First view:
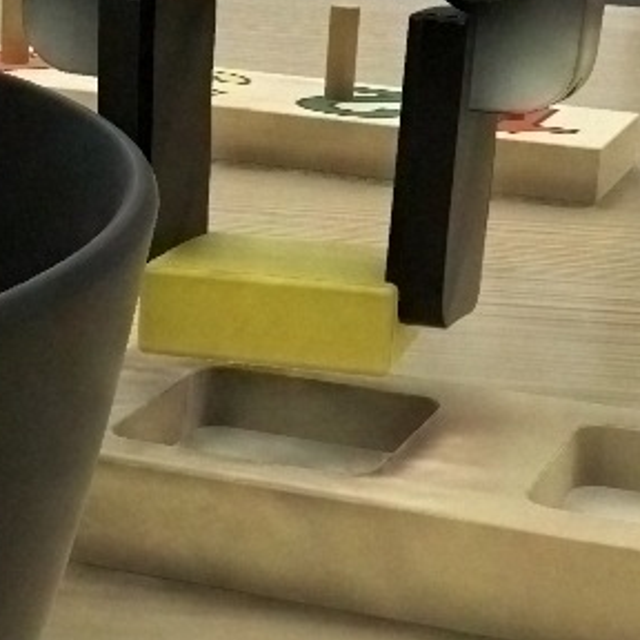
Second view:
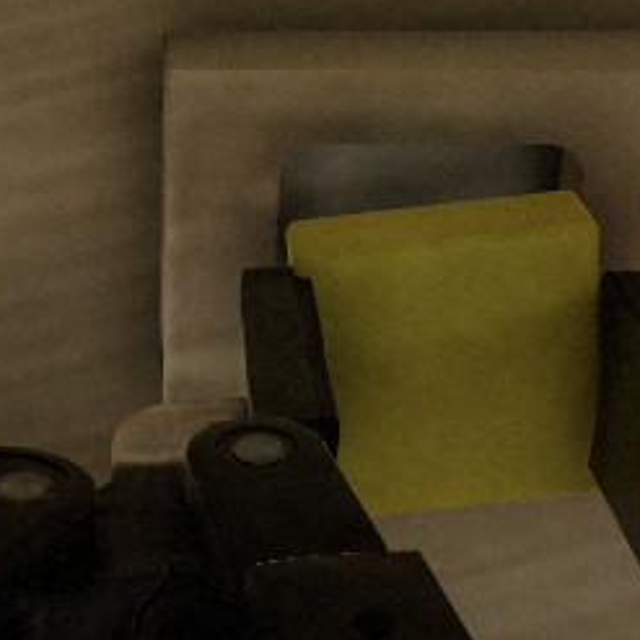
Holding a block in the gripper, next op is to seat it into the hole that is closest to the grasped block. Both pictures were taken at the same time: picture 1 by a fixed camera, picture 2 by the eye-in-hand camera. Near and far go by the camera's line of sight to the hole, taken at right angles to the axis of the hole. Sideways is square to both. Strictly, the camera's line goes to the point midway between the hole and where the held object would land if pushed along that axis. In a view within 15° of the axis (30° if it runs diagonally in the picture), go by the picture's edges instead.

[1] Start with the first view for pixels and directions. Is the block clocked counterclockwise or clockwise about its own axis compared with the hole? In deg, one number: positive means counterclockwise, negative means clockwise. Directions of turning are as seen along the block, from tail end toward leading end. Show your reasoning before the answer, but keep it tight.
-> Across its leading end, its midline runs from [166, 331] to [407, 356]
Matched to the hole, that would run from [171, 329] to [403, 359]
So it's rolled about 7° counterclockwise
Answer: +7

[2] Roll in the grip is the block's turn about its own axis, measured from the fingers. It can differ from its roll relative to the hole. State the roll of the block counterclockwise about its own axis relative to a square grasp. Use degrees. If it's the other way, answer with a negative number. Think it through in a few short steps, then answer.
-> Across its leading end, its midline runs from [166, 331] to [407, 356]
Square in the fingers, that would run from [170, 329] to [404, 358]
So it's rolled about 7° counterclockwise
Answer: +7

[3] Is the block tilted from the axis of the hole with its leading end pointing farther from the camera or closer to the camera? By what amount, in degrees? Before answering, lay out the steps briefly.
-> If it were straight, the block would be seen about 75° from end-on
It's seen about 79° from end-on
Its tail end leans 79 - 75 = 4° farther from the camera, so its leading end points closer to the camera
Answer: 4° closer
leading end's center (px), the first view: [285, 343]
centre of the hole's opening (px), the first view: [281, 416]
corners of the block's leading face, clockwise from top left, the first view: [134, 354], [195, 311], [424, 334], [388, 380]
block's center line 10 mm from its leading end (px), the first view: [290, 263]
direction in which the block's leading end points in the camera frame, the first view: [-0.06, 0.96, 0.26]
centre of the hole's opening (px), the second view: [421, 293]
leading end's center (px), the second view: [437, 335]
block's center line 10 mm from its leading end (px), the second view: [452, 376]
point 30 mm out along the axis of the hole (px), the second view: [473, 435]
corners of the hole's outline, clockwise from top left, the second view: [280, 144], [589, 144], [549, 428], [266, 429]
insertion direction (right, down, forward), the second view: [-0.03, -0.45, 0.89]
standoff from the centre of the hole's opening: 9.4 mm
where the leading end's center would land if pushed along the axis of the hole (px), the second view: [422, 295]
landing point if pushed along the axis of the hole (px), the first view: [281, 416]
